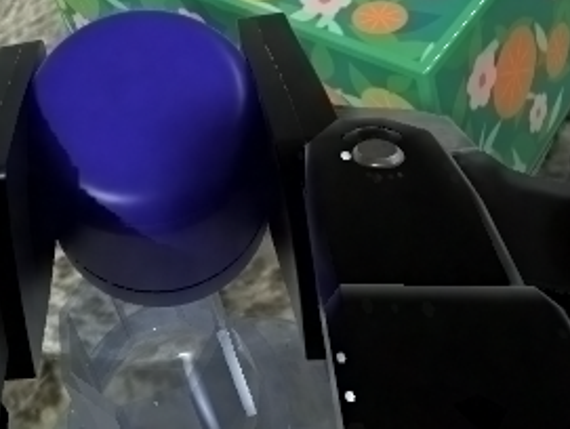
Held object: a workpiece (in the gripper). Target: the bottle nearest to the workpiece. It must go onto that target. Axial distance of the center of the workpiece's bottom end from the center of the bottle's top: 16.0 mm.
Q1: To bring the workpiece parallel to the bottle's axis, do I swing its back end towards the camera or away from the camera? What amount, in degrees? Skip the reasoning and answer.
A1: 16 degrees away
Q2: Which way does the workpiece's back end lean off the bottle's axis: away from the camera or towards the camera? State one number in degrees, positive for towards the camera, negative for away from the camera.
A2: 16
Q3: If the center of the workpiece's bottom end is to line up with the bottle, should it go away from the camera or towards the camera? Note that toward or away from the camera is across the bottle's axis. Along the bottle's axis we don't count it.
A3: Towards
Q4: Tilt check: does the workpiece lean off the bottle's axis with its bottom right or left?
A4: Left
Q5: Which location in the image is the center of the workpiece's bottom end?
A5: (157, 186)
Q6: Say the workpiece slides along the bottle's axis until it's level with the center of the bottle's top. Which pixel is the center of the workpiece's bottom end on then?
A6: (189, 271)
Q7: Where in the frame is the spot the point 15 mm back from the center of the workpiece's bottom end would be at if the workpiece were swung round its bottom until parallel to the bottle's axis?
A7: (124, 98)
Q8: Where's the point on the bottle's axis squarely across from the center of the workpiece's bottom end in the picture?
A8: (102, 235)
